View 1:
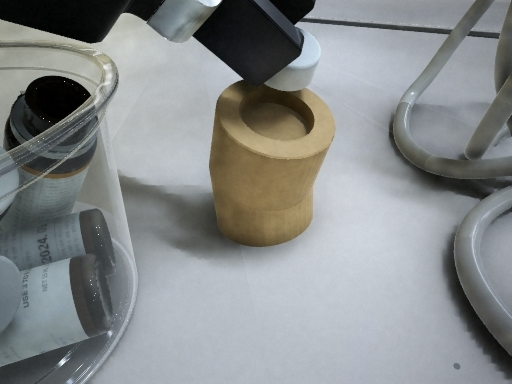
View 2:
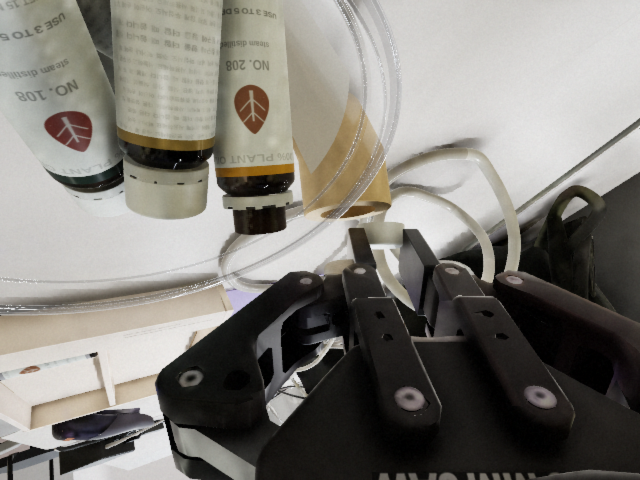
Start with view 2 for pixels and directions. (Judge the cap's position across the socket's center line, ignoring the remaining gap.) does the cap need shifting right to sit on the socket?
no
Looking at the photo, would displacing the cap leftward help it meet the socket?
Yes
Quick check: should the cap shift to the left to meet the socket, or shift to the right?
It should shift to the left.
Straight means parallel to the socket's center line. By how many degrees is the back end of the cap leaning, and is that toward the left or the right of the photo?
7°, toward the left.
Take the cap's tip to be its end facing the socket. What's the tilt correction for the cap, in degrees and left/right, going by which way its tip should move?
7° left
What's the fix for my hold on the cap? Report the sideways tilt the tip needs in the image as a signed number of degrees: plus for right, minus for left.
-7°
